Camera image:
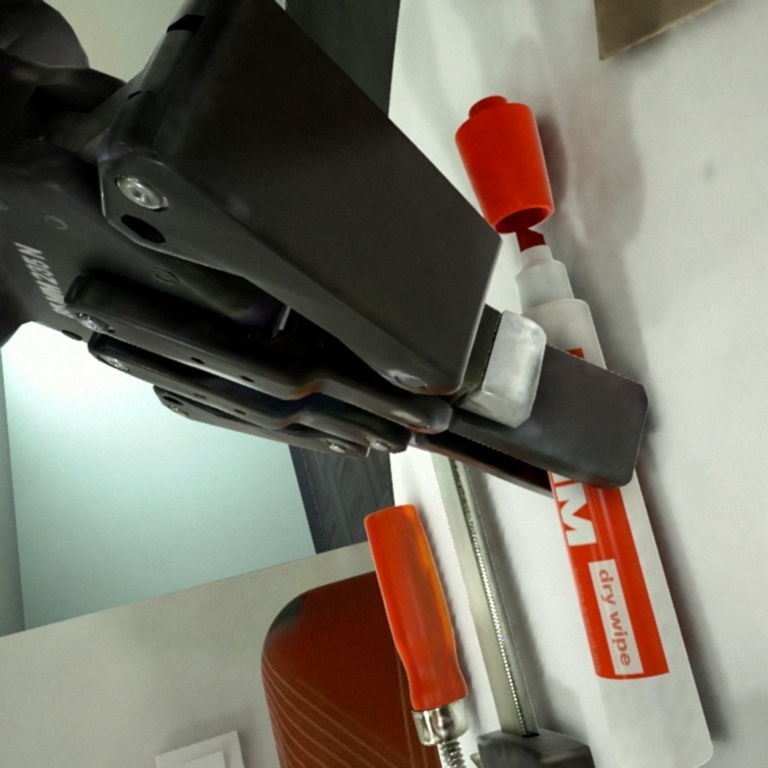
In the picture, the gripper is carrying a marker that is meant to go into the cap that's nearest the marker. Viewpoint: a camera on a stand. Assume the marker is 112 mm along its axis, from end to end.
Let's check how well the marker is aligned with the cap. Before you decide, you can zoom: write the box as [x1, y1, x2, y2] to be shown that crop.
[470, 170, 650, 350]
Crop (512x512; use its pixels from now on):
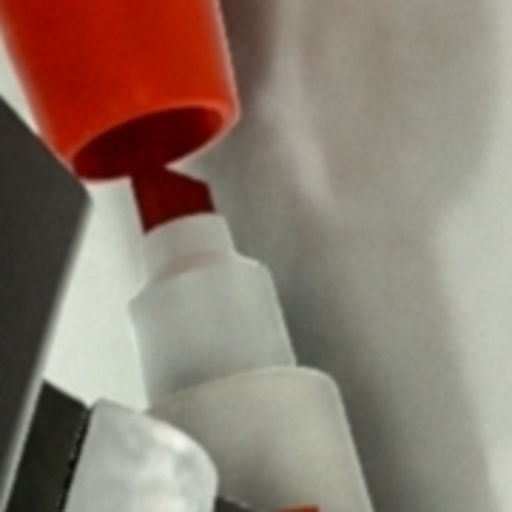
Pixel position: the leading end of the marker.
(154, 167)
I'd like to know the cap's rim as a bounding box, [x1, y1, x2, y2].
[69, 105, 222, 179]
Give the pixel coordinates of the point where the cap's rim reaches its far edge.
(153, 169)
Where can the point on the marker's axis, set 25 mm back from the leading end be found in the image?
(231, 466)
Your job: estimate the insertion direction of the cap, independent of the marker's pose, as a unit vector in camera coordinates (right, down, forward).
[-0.23, -0.95, 0.19]
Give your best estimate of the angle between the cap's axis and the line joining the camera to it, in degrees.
69.5°
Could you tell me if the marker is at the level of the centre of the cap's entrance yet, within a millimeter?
yes
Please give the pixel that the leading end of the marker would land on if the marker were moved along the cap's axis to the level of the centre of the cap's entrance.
(152, 159)
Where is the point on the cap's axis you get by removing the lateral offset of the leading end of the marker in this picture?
(148, 151)
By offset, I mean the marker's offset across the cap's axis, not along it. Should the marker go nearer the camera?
Yes
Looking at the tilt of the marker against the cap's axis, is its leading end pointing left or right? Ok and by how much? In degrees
right, 1.8°
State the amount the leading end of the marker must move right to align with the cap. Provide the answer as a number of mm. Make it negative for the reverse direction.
-0.1
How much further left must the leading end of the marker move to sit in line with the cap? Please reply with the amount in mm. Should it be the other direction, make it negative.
0.1
